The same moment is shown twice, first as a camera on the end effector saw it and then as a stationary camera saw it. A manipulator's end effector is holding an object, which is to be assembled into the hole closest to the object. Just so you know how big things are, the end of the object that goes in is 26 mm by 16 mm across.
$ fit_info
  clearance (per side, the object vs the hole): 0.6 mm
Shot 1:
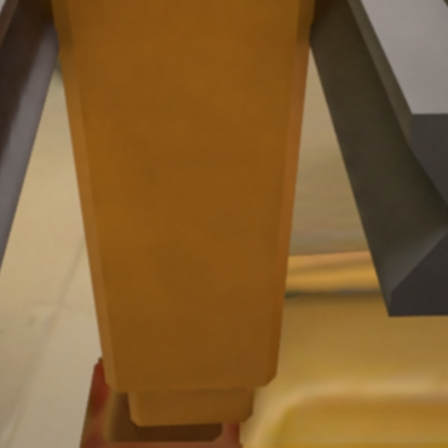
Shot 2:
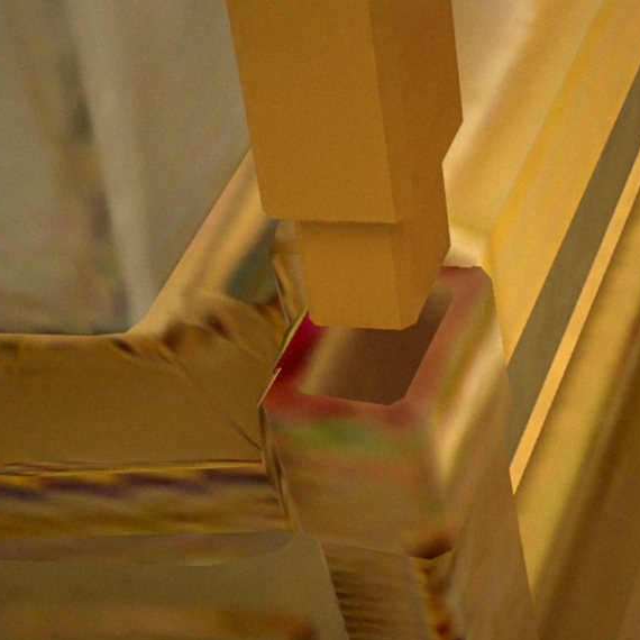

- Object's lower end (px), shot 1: (190,389)
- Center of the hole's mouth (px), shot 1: (164,405)
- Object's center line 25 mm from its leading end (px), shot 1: (189,325)
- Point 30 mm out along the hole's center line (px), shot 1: (134,331)
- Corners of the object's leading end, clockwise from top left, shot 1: (131,359), (247,355), (253,421), (130,426)
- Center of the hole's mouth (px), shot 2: (377,337)
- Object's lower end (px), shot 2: (382,281)
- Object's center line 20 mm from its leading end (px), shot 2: (366,161)
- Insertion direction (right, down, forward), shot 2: [0.14, 0.73, 0.67]
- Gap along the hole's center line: 5.0 mm
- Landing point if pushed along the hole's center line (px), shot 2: (387,306)
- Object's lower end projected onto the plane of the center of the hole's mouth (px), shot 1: (195,401)
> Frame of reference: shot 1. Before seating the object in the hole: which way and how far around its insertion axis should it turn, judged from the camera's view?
clockwise 7°
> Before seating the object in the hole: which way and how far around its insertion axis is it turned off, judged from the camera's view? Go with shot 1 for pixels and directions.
counterclockwise 7°
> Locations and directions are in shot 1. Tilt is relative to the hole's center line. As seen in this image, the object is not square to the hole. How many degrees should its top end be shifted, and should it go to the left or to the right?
9 degrees, to the left
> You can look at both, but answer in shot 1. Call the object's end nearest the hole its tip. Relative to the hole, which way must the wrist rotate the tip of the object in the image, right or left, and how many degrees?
Right, 9 degrees
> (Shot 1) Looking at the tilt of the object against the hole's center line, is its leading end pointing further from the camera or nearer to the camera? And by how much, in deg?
4° further
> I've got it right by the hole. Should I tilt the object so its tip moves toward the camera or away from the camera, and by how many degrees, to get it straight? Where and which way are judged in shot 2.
Tip away from the camera, 9°
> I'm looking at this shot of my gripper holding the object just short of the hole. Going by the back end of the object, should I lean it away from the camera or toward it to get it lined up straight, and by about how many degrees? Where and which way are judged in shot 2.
Toward the camera, 9°
